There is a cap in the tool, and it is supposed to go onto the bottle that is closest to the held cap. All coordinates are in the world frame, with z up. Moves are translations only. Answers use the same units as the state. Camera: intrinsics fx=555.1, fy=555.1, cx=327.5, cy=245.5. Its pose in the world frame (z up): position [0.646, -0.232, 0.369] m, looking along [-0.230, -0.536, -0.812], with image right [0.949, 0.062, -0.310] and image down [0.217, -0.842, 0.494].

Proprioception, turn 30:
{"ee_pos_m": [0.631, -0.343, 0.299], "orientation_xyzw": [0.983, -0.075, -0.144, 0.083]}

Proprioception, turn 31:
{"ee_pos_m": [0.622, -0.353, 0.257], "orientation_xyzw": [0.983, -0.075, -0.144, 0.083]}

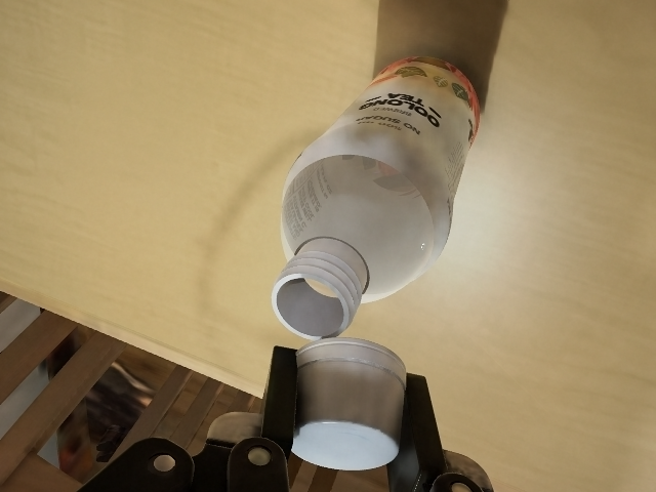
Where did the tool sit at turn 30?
[0.631, -0.343, 0.299]
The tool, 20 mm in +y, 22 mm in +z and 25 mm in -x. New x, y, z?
[0.597, -0.333, 0.279]
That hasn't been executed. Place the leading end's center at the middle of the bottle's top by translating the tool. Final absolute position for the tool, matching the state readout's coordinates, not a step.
[0.605, -0.345, 0.244]
